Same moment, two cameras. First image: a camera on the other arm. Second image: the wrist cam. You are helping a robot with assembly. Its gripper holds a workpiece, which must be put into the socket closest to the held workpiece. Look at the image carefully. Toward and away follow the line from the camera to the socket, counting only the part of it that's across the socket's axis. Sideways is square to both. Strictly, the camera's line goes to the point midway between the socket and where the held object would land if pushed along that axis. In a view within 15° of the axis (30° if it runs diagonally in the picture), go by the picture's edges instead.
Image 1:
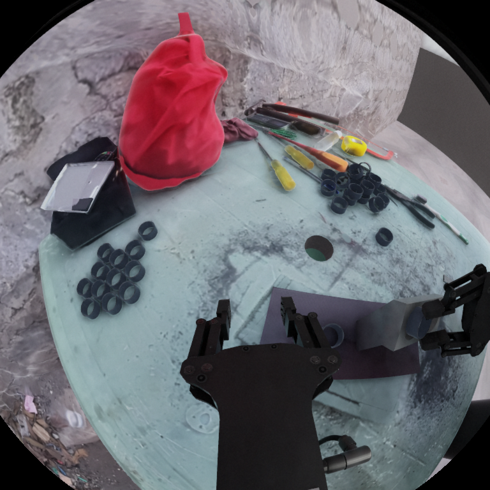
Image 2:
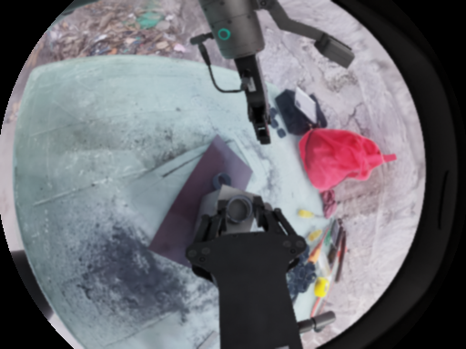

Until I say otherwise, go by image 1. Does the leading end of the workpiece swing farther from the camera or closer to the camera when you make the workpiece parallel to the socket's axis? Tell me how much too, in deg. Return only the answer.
0°

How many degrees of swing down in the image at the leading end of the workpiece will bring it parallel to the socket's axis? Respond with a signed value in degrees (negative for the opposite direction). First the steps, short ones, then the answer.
Leading end at (414, 320)
10 mm back along its center line: (421, 323)
If it were straight, that would be at (421, 323)
The difference has a component of 0.1 px down in the image
At about 1.06 px/mm, that's 0.1 / 1.06 = 0.1 mm
Its back end leans asin(0.1 / 10) = 1° that way, so its leading end points up in the image
Final answer: 1
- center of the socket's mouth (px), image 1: (414, 325)
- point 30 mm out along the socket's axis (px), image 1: (437, 334)
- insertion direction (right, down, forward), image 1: [-0.19, -0.04, 0.98]
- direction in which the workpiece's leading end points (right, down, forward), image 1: [-0.19, -0.05, 0.98]
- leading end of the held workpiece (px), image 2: (239, 209)
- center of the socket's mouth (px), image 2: (234, 210)
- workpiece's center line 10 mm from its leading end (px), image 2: (239, 208)
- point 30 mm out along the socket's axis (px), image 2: (234, 206)
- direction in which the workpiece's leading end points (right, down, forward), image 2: [0.00, 0.33, 0.94]
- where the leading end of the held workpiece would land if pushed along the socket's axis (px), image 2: (239, 209)
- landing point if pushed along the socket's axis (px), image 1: (414, 320)

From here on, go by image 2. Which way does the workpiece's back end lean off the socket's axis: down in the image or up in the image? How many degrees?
0°
